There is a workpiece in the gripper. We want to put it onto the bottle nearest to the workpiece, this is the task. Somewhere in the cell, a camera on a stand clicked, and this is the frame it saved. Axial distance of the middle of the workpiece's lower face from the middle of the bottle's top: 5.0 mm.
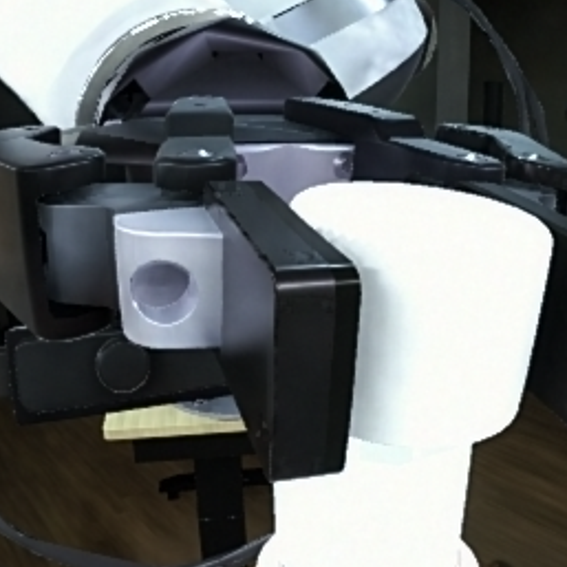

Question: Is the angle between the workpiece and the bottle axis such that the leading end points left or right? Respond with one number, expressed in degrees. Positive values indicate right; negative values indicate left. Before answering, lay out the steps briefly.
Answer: Leading end at (397, 383)
20 mm back along its center line: (416, 234)
If it were straight, that would be at (405, 229)
The difference has a component of 10.7 px right
At about 8.33 px/mm, that's 10.7 / 8.33 = 1.3 mm
Its rear end leans asin(1.3 / 20) = 4° that way, so its leading end points left
Answer: -4

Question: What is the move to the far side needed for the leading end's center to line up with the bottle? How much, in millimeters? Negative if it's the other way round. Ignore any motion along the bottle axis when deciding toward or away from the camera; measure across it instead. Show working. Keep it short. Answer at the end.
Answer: Leading end at (397, 383), bottle at (376, 424)
Gap along the axis ≈ 5.0 mm
Pushed straight on, it lands at (394, 418)
Its miss has a component of 7.2 px to the far side
Scale that way ≈ 3.03 px/mm
Offset = 7.2 / 3.03 = 2.4 mm
Answer: -2.4

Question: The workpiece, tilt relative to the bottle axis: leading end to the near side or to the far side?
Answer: Far side

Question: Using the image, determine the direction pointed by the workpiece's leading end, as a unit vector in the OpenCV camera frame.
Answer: [-0.08, 0.86, 0.51]

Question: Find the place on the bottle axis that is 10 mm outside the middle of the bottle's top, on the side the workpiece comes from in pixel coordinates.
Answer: (380, 351)
